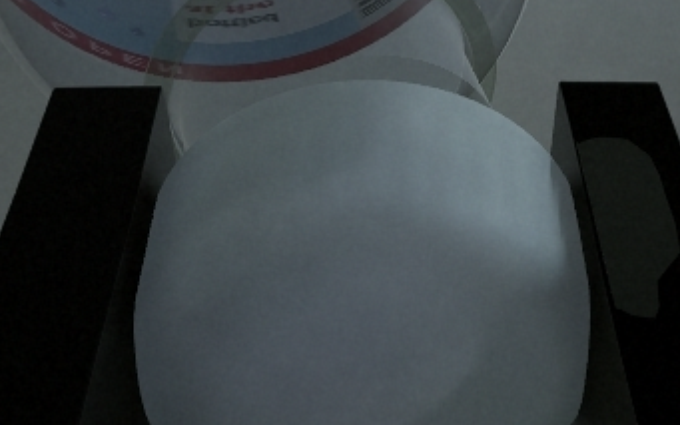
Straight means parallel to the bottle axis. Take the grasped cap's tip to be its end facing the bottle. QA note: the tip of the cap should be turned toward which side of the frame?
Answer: Left

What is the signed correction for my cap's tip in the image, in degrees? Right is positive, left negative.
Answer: -12°

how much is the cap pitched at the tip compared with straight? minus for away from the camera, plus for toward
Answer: -5°

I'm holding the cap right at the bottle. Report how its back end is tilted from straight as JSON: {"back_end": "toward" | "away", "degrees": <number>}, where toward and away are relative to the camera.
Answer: {"back_end": "toward", "degrees": 5}

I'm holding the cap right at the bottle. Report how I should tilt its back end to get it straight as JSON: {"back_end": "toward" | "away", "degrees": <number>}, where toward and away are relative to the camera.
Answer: {"back_end": "away", "degrees": 5}
